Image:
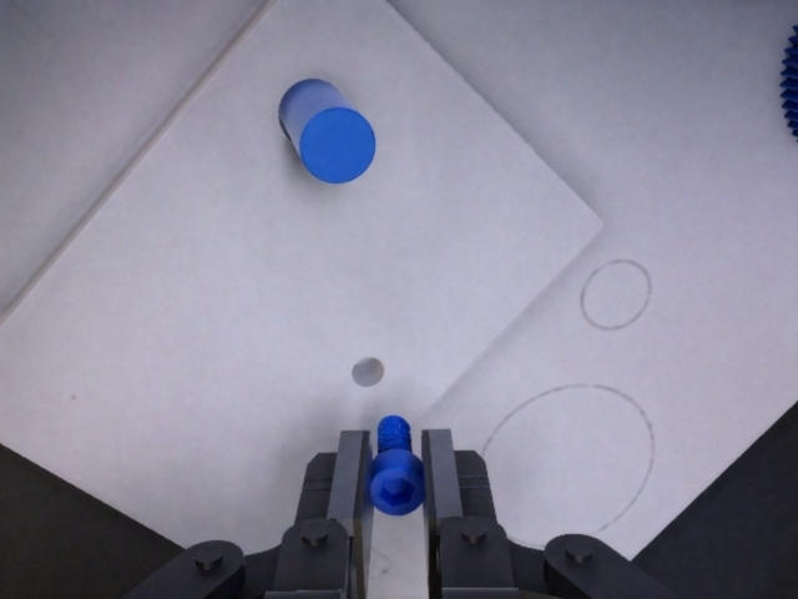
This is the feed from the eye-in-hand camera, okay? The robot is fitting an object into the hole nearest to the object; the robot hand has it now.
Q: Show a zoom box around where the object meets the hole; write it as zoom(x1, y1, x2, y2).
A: zoom(260, 270, 490, 500)
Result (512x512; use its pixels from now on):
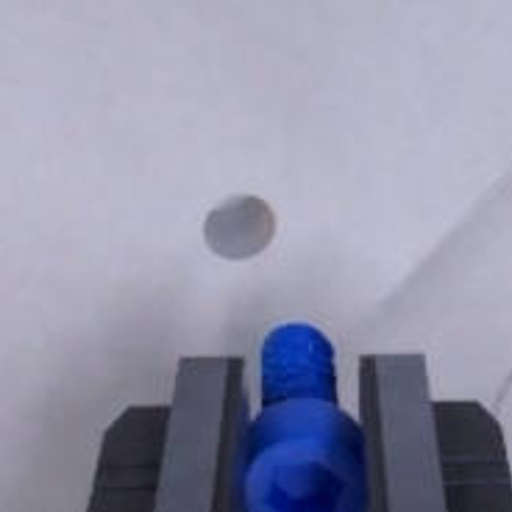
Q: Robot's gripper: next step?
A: Swing the object's tail end 9° to the right and 6° further from the camera, pivoting on its leading end. Move the object 0.3 cm nearer to the camera. Then push it straight in.
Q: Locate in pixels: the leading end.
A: [297, 354]
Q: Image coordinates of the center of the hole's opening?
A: [240, 228]
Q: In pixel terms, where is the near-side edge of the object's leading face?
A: [285, 323]
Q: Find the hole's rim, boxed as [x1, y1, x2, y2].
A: [204, 196, 275, 259]
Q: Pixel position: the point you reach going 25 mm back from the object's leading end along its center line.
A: [305, 474]
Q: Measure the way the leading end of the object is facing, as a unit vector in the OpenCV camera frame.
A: [-0.04, -0.35, 0.94]
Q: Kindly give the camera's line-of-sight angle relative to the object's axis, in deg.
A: 29°
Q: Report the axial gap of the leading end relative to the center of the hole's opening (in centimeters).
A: 2.7 cm
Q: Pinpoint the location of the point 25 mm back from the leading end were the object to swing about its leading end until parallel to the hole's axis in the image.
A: [350, 479]
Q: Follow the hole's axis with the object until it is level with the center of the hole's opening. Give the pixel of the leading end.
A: [251, 243]
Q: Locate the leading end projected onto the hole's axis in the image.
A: [285, 337]
